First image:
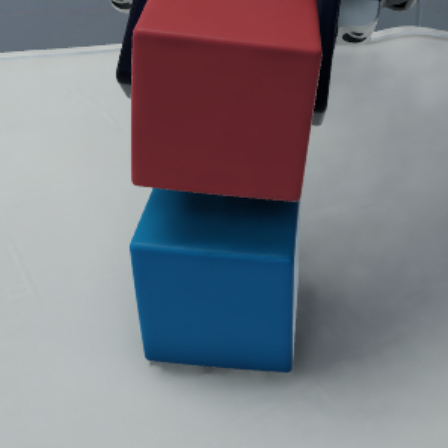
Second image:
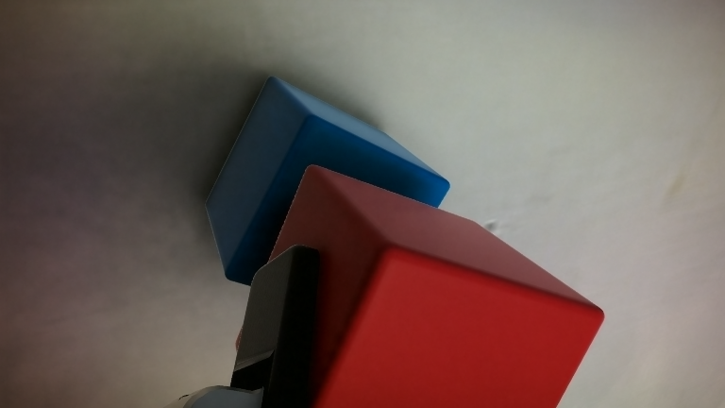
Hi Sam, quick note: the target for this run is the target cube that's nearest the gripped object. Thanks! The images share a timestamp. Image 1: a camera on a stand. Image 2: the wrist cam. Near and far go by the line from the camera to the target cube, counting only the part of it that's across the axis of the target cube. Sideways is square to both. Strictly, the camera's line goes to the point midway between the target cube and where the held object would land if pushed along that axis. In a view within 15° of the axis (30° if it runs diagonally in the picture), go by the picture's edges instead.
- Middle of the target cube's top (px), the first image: (221, 206)
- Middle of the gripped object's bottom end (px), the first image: (220, 150)
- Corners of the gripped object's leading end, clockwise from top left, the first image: (155, 103), (296, 118), (300, 204), (130, 188)
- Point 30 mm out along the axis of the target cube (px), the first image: (219, 122)
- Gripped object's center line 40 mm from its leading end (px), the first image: (230, 35)
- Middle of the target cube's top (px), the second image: (344, 230)
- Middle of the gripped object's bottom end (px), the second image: (359, 280)
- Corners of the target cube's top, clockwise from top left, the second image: (311, 114), (454, 185), (370, 323), (223, 280)
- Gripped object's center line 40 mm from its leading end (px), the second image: (426, 373)
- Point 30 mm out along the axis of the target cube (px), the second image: (387, 289)
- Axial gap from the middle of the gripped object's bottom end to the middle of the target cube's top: 17.3 mm
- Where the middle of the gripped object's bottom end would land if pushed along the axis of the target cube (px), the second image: (337, 247)
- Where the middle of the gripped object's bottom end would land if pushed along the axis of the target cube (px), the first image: (221, 196)
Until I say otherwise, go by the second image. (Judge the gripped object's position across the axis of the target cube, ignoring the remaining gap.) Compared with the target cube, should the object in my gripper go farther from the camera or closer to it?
It should go closer to the camera.
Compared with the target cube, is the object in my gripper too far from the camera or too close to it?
It's too far from the camera.
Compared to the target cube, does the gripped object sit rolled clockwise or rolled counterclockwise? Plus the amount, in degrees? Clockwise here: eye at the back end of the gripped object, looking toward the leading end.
Counterclockwise, 5.0°
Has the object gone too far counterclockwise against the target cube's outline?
Yes
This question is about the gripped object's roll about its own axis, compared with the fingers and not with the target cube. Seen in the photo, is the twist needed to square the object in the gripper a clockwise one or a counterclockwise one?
It's a clockwise twist.
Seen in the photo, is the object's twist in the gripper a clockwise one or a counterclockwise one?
It's a counterclockwise twist.
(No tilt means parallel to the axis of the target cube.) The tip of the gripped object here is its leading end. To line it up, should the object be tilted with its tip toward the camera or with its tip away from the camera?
Tilt it 6.0° with its tip toward the camera.
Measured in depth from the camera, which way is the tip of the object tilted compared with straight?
Away from the camera
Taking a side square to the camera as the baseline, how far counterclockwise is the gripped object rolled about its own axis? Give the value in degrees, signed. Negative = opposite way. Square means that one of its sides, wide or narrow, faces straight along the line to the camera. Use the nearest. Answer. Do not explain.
34.4
